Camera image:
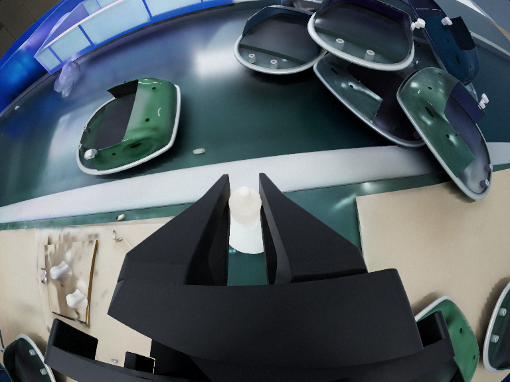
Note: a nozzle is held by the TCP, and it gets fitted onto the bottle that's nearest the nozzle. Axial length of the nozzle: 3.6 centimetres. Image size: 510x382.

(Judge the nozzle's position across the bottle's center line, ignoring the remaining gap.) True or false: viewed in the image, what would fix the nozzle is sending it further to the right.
False
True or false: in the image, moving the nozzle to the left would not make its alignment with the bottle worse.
True
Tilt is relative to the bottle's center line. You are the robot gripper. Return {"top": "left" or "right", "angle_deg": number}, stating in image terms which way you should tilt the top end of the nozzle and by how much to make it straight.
{"top": "left", "angle_deg": 4.7}
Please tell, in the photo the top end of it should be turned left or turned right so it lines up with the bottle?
left
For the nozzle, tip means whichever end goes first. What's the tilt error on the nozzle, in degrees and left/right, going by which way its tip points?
4.7° left
